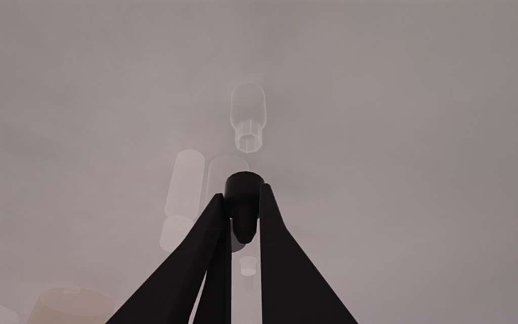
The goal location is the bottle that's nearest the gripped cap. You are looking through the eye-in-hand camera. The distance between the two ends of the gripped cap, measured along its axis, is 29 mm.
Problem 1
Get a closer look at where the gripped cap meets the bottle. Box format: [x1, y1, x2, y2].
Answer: [160, 110, 320, 270]
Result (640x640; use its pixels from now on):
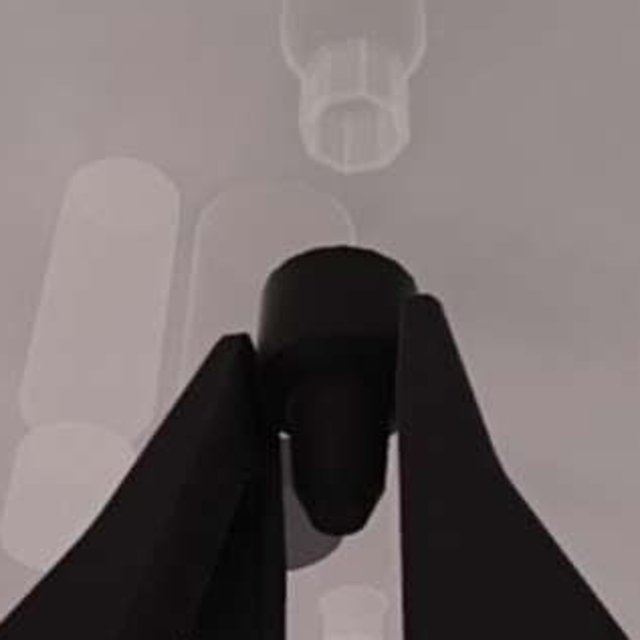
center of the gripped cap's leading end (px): [340, 304]
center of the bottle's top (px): [354, 133]
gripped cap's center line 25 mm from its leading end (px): [336, 484]
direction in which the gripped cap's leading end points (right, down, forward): [-0.01, -0.66, 0.76]
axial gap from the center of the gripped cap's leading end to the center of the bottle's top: 24.4 mm
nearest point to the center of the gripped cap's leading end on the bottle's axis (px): [356, 275]
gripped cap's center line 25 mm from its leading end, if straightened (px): [341, 492]
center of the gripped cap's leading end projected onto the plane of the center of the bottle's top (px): [340, 161]
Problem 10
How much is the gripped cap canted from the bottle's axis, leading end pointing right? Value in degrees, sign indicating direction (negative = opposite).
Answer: +1
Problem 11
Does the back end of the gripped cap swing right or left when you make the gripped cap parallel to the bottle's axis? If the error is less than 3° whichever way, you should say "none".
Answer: none
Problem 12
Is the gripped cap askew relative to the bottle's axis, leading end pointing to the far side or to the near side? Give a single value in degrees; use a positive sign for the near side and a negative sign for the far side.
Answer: -3
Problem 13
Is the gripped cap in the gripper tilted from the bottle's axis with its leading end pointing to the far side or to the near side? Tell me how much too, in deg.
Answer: far side, 3°
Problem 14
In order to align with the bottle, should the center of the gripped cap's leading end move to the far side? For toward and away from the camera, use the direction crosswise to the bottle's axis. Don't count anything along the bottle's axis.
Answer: no
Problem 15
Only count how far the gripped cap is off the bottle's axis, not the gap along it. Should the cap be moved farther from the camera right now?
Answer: No
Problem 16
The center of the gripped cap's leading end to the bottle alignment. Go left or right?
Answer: right
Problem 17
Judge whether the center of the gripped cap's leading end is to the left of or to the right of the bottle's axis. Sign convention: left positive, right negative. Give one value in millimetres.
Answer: +1.8
